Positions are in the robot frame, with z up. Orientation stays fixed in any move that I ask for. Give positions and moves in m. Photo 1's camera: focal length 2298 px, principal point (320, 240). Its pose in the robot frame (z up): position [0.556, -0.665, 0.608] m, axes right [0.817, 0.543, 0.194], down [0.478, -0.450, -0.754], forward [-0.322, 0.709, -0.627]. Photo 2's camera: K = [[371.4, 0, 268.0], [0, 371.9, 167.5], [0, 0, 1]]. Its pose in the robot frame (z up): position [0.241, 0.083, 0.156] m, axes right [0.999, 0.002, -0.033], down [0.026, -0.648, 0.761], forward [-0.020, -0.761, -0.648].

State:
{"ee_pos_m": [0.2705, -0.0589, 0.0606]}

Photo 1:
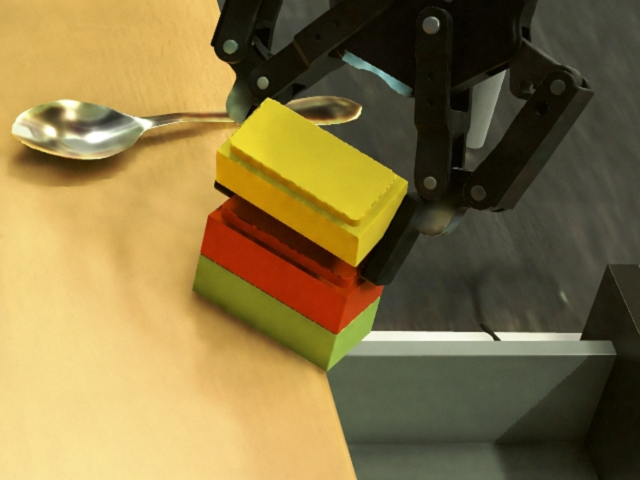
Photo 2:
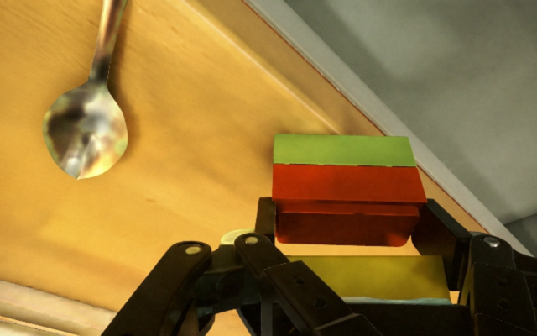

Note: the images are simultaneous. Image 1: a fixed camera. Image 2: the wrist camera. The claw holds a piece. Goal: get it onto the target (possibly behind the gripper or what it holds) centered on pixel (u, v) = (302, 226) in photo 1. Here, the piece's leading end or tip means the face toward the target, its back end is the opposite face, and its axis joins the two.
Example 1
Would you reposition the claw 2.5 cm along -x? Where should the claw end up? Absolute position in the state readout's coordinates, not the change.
[0.2455, -0.0589, 0.0606]
